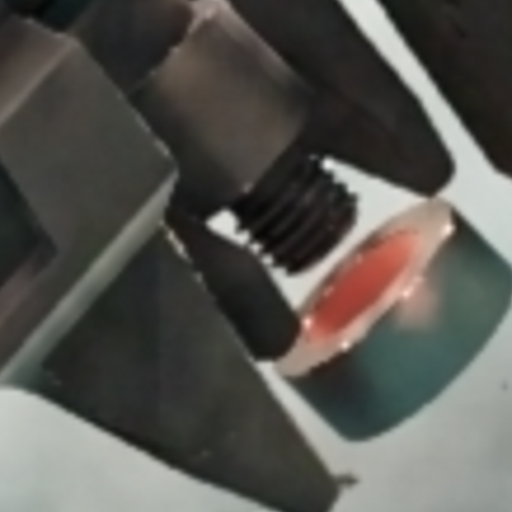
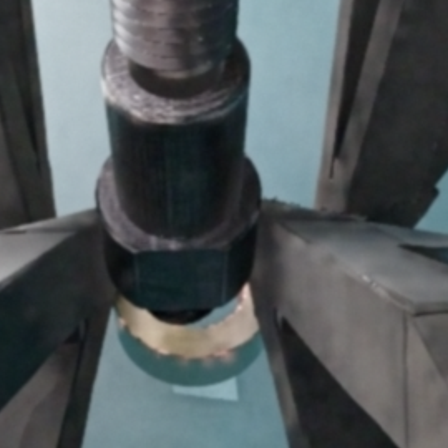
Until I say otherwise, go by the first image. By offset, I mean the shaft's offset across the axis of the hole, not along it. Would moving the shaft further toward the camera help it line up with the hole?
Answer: Yes
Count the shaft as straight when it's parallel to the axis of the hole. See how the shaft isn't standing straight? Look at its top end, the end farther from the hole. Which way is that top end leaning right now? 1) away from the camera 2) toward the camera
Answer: 1
